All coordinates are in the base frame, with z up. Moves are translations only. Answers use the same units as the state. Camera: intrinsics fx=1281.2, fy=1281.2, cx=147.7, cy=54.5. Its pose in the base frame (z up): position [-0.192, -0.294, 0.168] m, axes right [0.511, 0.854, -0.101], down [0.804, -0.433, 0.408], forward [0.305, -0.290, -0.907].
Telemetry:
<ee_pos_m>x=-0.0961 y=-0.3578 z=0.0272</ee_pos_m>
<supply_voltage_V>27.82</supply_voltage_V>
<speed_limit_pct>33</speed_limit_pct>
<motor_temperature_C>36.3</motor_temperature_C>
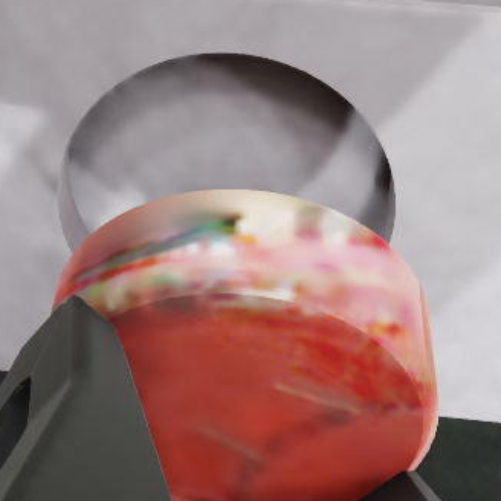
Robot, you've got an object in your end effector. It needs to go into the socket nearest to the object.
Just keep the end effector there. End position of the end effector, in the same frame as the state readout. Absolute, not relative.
x=-0.0961 y=-0.3578 z=0.0272
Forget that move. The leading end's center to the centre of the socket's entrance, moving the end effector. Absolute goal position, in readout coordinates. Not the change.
x=-0.0986 y=-0.3604 z=-0.0014
